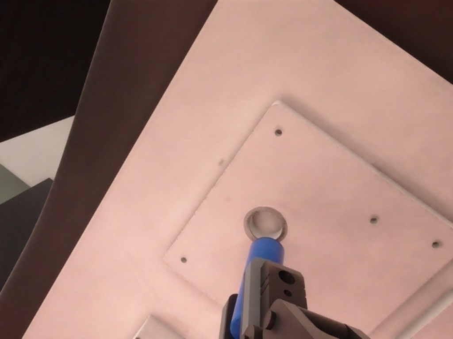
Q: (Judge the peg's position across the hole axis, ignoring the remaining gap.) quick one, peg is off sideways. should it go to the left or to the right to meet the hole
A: to the left
